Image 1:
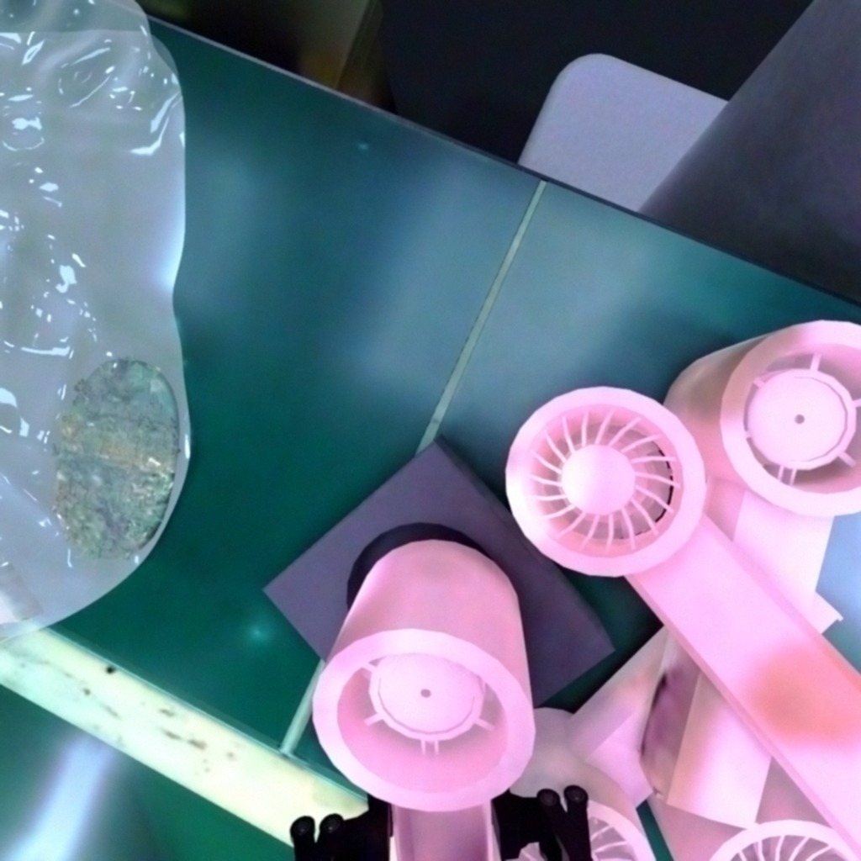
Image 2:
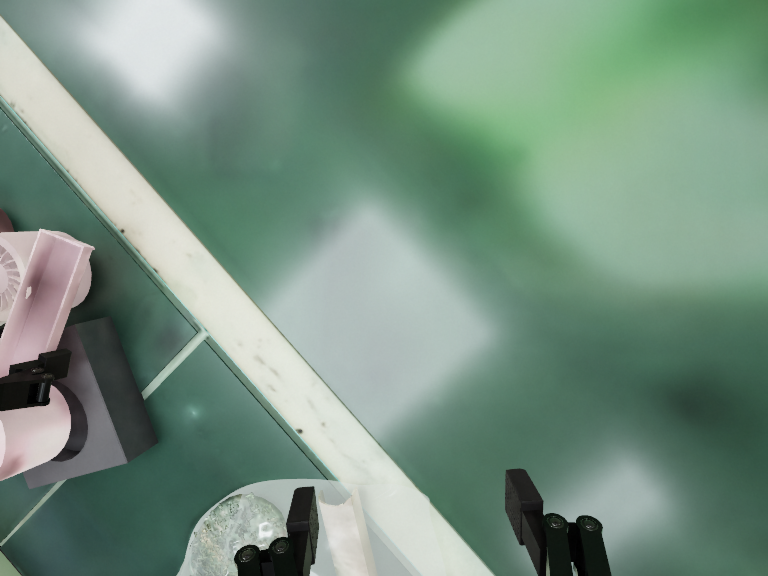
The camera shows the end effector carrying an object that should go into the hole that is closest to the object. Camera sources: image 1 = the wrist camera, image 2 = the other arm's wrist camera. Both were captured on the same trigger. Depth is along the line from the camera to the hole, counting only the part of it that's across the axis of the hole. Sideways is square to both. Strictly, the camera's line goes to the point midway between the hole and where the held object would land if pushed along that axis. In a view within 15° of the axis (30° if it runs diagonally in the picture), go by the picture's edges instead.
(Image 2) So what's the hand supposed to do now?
Swing the object's rear end 7° down in the image and 7° away from the camera, pivoting on its leading end. Move the object 5 mm down in the image and 4 mm towards the camera. Then guide it straight in.
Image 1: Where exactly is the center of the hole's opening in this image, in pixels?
[424, 601]
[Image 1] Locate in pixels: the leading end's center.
[438, 612]
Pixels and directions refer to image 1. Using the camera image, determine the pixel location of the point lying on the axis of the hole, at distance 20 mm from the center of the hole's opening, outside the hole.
[417, 627]
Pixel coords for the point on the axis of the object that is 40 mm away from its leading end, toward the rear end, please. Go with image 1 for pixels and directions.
[424, 701]
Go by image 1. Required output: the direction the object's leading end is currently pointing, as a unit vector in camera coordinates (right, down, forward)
[0.12, -0.25, 0.96]
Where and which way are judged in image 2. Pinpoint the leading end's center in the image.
[33, 421]
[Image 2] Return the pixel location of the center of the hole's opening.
[51, 420]
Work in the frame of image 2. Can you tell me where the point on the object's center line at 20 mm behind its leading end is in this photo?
[6, 429]
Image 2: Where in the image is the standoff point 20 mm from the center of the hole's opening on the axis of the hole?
[24, 432]
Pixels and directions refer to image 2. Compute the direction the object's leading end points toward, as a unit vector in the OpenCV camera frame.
[0.13, 0.03, 0.99]
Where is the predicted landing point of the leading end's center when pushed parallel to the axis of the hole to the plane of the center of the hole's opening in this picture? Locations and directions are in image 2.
[44, 416]
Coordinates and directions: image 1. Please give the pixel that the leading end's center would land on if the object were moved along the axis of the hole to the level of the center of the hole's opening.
[440, 602]
